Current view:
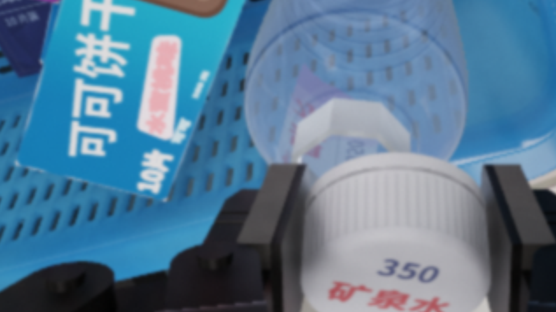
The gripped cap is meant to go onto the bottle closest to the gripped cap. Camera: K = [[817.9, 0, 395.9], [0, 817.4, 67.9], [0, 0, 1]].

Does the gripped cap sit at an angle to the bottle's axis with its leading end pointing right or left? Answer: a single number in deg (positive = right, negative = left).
-1
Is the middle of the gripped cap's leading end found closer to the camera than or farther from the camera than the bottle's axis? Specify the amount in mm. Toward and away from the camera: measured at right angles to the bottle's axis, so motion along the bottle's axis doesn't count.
closer, 11.4 mm
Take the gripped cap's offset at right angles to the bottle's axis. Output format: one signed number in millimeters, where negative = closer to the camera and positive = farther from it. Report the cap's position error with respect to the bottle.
-11.4
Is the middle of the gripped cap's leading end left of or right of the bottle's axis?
right
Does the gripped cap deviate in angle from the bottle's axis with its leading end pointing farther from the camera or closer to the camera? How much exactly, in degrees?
closer, 17°
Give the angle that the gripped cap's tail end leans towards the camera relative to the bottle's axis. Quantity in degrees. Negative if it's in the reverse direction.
-17
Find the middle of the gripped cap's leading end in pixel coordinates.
(395, 208)
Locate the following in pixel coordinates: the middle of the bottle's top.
(349, 181)
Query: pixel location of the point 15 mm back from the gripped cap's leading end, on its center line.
(396, 280)
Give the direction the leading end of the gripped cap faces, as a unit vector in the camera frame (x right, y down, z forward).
[-0.01, -0.70, 0.72]
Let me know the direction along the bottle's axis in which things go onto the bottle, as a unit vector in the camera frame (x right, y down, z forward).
[0.00, -0.46, 0.89]
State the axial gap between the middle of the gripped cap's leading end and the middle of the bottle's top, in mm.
24.2 mm
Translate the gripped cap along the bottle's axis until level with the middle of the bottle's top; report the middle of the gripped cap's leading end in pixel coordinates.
(395, 138)
